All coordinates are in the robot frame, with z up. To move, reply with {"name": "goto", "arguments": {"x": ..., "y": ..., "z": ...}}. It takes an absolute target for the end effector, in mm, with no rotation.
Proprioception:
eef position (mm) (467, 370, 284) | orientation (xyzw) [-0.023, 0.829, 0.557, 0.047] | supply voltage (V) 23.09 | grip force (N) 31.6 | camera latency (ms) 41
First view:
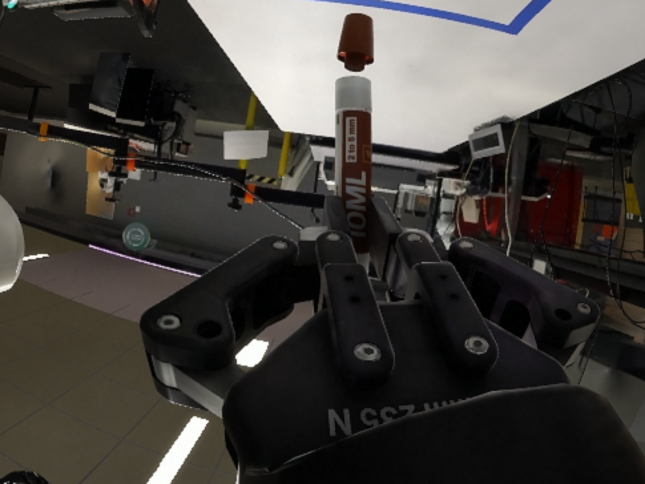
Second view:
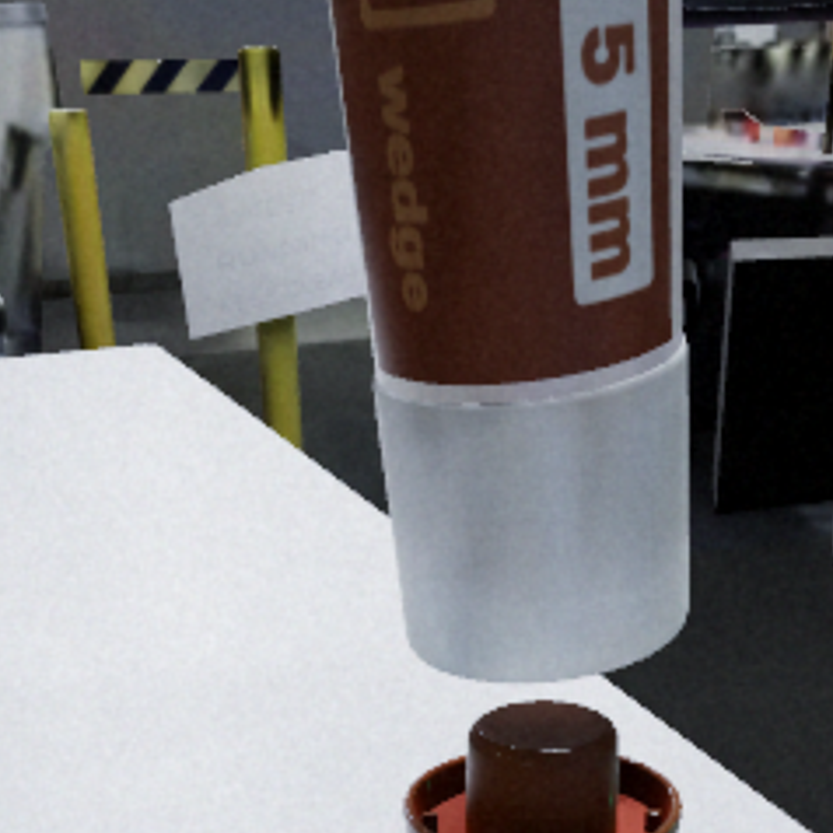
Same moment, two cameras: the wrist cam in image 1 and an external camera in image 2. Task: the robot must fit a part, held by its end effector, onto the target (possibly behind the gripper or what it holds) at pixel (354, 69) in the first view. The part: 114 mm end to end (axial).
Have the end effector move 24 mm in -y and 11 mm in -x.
{"name": "goto", "arguments": {"x": 456, "y": 346, "z": 284}}
